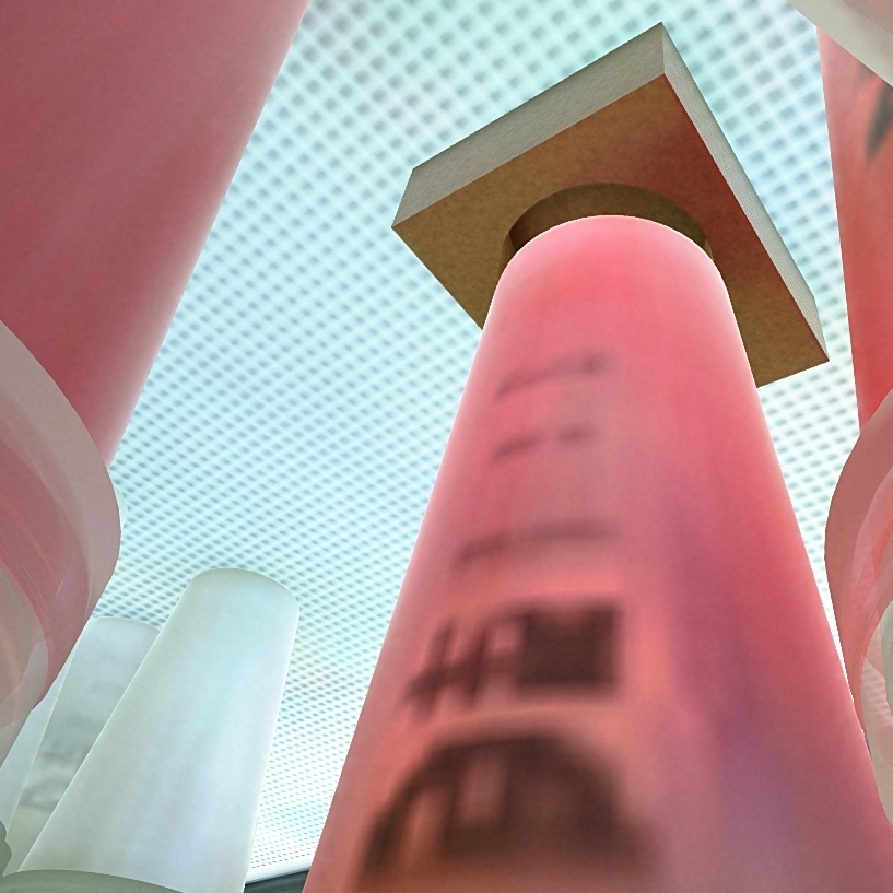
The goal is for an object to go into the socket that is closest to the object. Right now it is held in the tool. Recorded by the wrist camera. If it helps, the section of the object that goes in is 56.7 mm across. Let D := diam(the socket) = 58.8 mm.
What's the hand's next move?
Shift the object 1.5 mm left and 17.9 mm away from the camera. Then slide it straight in.
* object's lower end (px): (609, 309)
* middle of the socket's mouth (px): (605, 276)
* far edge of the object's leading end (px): (606, 391)
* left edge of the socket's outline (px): (498, 273)
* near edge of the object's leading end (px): (614, 211)
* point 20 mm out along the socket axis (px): (602, 323)
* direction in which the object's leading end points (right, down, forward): [0.06, -0.67, 0.74]
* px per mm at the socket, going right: 3.6

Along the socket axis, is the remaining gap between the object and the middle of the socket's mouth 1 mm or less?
no
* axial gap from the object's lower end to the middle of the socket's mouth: 36.3 mm
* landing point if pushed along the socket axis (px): (613, 221)
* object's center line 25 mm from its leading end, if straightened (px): (607, 385)
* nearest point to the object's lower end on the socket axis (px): (601, 366)
